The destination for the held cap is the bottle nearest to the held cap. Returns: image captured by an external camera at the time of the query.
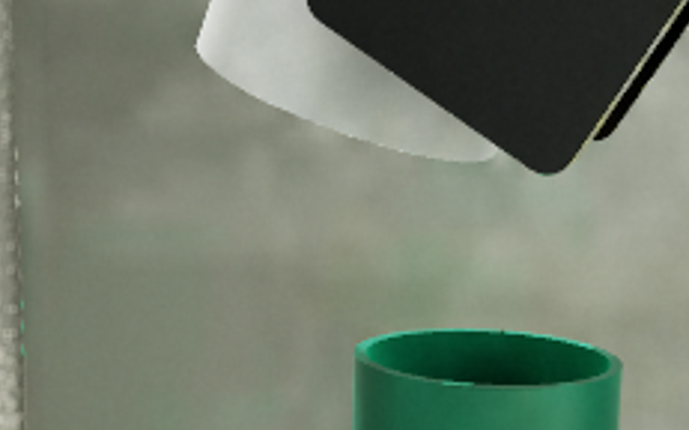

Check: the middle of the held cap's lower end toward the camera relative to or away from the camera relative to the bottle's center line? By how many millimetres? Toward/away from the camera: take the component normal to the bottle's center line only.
Away, 9 mm
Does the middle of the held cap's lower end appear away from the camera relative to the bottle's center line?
Yes
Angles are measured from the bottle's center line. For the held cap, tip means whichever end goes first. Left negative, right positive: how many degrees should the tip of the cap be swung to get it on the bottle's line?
16°
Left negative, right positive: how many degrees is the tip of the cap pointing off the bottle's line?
-16°
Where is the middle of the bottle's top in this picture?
(489, 356)
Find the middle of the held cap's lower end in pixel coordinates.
(349, 100)
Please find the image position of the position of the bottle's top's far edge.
(487, 328)
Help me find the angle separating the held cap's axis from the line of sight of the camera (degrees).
78 deg
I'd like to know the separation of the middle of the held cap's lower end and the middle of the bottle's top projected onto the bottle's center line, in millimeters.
18 mm
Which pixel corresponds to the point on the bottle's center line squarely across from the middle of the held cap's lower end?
(499, 126)
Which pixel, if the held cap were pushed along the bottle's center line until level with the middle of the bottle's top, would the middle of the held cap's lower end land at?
(343, 325)
